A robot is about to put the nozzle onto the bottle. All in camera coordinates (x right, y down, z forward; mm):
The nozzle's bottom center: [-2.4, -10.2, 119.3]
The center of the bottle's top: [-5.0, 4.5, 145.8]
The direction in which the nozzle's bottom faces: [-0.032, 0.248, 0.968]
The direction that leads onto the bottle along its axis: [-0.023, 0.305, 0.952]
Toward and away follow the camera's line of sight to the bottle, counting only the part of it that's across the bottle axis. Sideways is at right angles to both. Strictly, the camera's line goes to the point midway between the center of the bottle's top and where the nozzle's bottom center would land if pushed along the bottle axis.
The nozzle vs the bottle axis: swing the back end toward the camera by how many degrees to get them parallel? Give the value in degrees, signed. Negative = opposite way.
-3
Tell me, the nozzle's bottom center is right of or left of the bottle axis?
Right
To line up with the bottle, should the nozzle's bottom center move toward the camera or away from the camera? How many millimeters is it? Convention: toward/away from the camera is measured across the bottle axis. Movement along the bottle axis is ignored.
Toward, 5.9 mm
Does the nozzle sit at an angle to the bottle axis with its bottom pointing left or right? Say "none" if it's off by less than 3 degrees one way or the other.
none
